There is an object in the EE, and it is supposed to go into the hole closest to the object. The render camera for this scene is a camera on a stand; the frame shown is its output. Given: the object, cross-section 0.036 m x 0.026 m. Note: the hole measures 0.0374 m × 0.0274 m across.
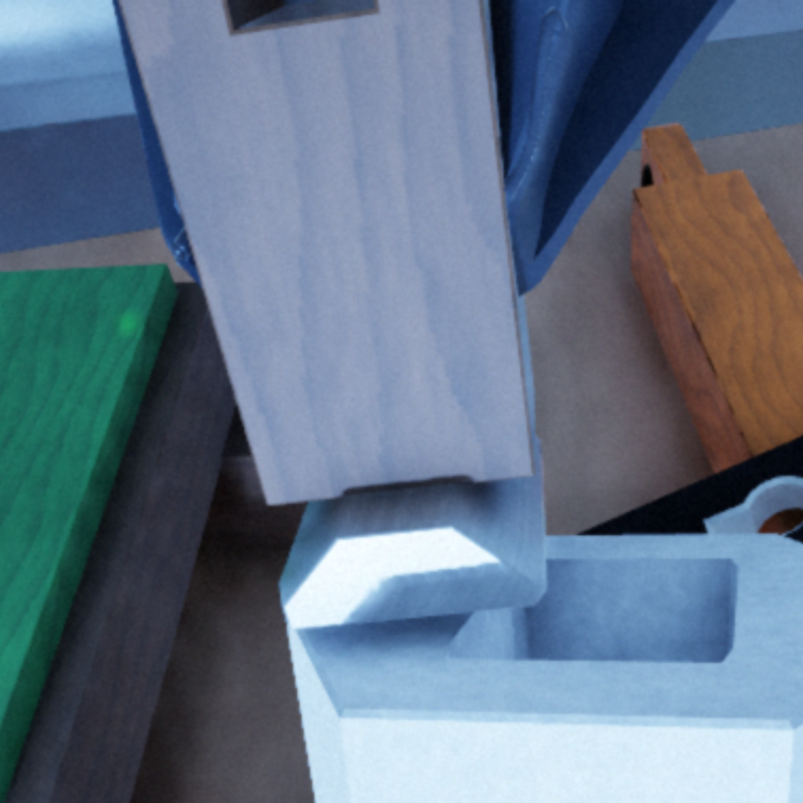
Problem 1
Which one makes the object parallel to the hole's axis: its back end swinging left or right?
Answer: Right

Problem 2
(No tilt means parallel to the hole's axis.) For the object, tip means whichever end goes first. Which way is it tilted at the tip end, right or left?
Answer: right

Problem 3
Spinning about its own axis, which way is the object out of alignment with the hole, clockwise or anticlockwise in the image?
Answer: It's out anticlockwise.

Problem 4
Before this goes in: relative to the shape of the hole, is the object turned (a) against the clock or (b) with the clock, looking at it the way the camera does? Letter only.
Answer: a

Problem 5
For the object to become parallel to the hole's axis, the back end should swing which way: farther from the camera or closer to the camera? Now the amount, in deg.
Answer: Farther, 14 degrees

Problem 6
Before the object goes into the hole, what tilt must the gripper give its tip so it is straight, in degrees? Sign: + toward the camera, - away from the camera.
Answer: +14°

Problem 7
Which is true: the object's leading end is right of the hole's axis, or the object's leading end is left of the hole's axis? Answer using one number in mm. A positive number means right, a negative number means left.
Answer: -19.0

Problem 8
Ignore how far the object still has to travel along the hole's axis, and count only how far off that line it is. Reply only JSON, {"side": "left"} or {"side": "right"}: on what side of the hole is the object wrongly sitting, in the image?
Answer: {"side": "left"}

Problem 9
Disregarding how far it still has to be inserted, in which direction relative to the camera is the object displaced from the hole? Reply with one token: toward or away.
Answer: away

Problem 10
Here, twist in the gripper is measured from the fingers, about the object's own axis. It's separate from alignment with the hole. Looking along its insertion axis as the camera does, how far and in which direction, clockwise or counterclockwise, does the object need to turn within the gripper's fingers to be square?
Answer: It needs to turn 13° clockwise in the fingers.

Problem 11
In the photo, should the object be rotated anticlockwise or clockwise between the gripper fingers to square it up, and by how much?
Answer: It should be rotated 13° clockwise between the fingers.
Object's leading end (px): [427, 540]
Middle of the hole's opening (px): [606, 602]
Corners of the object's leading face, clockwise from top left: [333, 483], [543, 459], [547, 613], [282, 640]
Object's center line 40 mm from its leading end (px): [344, 103]
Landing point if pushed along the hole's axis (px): [432, 598]
